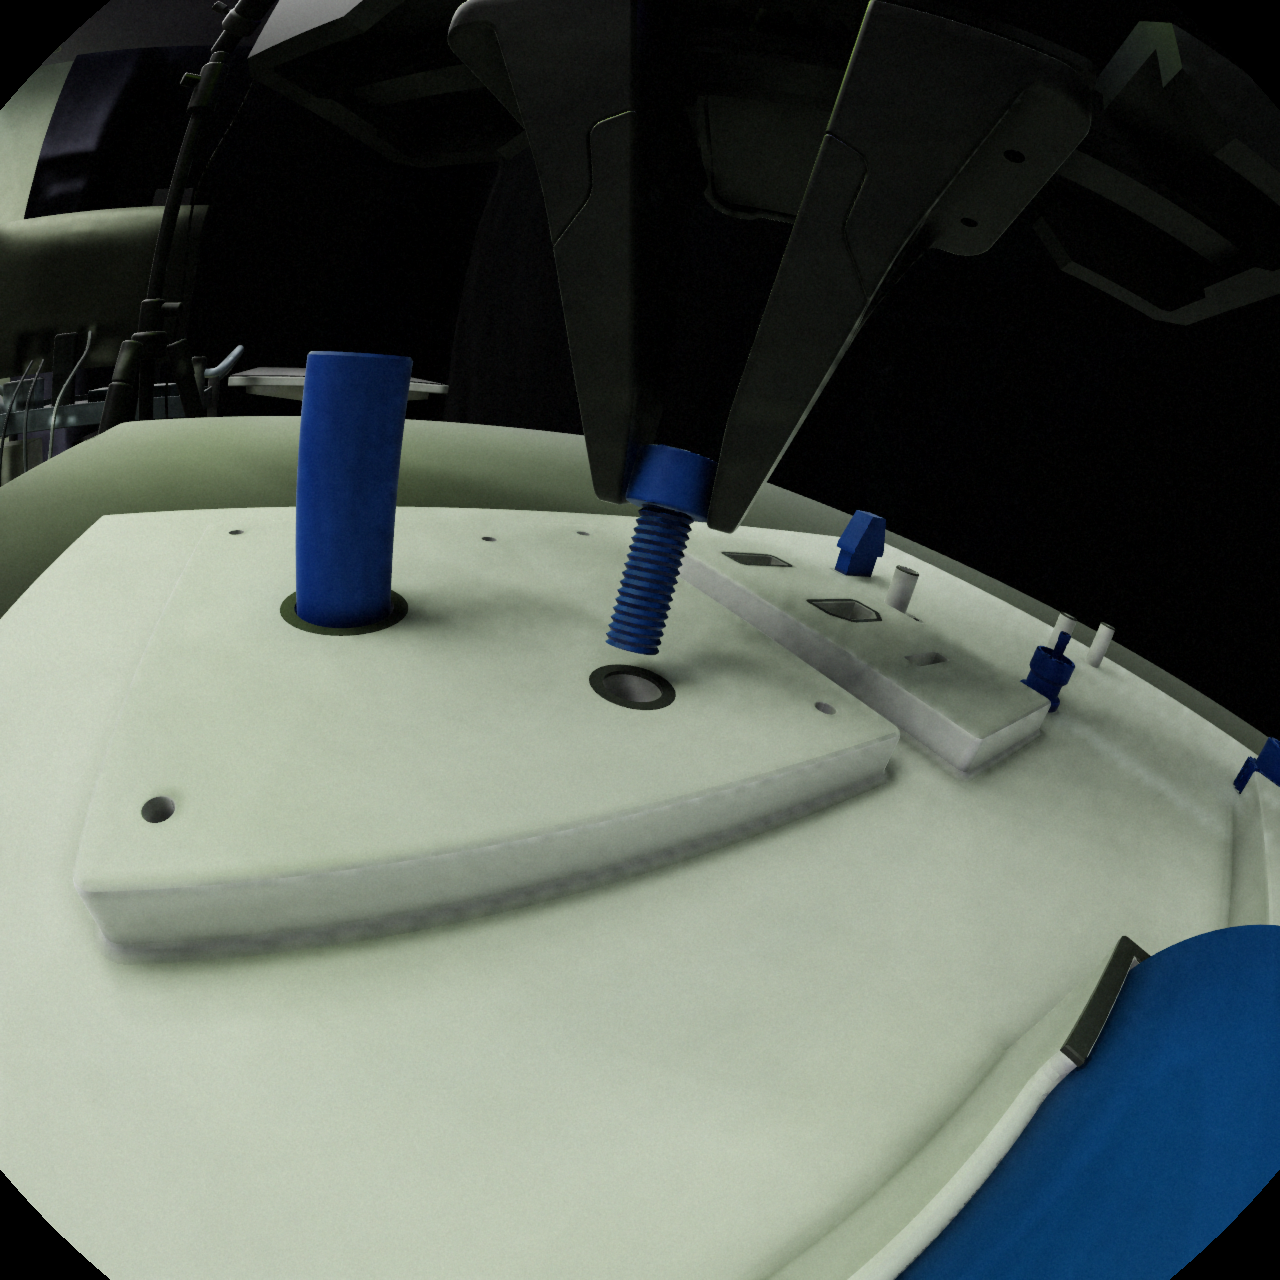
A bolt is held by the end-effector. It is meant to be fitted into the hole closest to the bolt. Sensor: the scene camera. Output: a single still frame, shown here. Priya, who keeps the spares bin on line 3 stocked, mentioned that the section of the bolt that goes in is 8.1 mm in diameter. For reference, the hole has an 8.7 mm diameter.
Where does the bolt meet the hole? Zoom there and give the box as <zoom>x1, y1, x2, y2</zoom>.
<zoom>440, 370, 830, 760</zoom>
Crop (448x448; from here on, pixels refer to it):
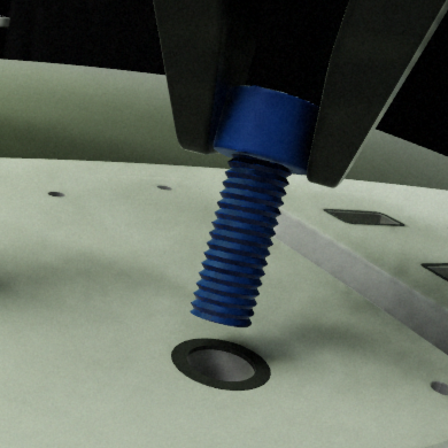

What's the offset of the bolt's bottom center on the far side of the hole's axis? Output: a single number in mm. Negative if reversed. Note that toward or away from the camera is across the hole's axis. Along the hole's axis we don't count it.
+2.4

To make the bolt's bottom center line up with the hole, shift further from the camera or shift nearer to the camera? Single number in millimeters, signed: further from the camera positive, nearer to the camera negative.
-2.4

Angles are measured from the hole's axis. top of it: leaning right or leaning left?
right

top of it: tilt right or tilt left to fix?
left

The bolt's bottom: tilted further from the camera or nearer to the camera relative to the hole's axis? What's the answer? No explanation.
nearer

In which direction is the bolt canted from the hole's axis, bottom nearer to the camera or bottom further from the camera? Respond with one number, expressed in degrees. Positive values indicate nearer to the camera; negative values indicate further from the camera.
+16

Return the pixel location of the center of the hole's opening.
(221, 362)

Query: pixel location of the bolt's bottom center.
(219, 318)

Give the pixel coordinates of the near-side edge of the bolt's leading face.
(218, 323)

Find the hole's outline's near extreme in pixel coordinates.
(217, 380)

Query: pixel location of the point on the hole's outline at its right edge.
(255, 370)

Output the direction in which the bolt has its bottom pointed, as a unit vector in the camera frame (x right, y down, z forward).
[-0.25, 0.96, 0.13]

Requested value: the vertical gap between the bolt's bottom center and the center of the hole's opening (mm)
4.8

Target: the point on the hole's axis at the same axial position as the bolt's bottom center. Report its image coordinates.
(229, 329)

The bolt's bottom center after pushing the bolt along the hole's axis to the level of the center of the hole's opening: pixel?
(212, 351)
